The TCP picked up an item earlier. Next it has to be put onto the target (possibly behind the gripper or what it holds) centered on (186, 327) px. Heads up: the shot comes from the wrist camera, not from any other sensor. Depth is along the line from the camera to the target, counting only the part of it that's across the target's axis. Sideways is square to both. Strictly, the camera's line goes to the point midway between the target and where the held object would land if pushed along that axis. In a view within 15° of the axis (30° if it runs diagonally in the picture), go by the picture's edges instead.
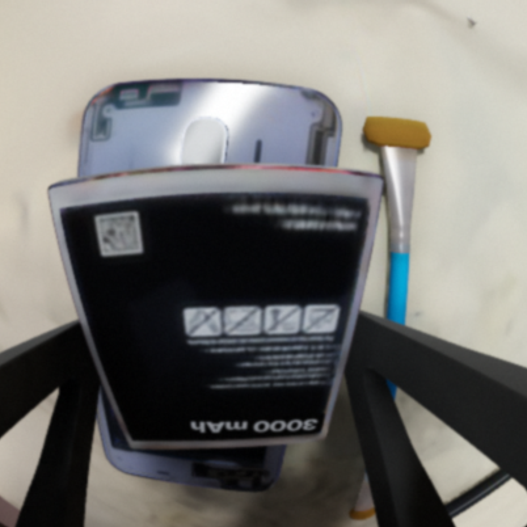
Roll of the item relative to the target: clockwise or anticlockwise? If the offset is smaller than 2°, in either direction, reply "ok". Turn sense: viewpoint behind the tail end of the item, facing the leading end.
Anticlockwise
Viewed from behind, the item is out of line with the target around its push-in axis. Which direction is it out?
Counterclockwise
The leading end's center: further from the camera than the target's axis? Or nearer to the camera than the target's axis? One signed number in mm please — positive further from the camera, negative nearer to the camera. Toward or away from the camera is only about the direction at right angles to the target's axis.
-12.9
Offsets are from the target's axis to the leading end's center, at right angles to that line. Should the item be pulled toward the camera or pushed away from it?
pushed
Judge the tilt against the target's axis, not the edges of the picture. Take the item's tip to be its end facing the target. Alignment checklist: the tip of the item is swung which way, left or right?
left
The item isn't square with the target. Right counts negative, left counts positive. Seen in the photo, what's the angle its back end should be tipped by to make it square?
11.4°
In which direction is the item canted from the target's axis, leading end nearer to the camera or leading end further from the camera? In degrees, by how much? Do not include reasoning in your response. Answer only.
Nearer, 8.9°
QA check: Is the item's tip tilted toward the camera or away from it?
The tip is tilted 8.9° toward the camera.
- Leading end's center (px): (219, 337)
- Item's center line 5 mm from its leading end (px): (219, 350)
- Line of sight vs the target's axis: 26.3°
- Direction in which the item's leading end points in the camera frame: [-0.10, -0.60, 0.79]
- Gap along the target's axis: 23.8 mm
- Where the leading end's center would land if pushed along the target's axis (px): (229, 304)
